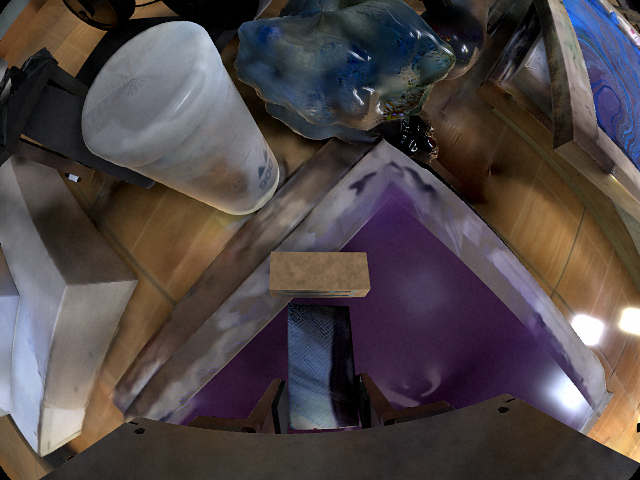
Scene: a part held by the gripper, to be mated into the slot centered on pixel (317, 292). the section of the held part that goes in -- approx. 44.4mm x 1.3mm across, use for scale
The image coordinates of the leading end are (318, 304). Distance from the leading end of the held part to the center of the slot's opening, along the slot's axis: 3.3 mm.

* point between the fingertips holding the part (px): (322, 396)
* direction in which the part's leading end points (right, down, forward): [-0.05, -0.71, 0.70]
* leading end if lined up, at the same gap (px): (317, 296)
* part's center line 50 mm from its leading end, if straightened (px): (321, 374)
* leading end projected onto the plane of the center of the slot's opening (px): (318, 299)
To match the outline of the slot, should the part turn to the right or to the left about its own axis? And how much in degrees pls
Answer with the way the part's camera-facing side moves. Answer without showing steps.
left, 4°
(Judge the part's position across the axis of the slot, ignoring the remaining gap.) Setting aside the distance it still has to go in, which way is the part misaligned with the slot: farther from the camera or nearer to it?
Farther
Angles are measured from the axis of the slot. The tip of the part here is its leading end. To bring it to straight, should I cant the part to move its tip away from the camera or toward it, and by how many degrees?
Tip toward the camera, 14°
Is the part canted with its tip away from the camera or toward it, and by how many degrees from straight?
Tip away from the camera, 14°
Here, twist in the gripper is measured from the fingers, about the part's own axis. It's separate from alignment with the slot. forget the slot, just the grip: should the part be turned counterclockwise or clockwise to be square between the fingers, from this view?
counterclockwise
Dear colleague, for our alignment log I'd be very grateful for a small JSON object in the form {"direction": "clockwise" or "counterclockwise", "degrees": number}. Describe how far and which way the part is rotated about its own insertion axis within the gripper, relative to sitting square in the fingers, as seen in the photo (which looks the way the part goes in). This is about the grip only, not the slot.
{"direction": "clockwise", "degrees": 11}
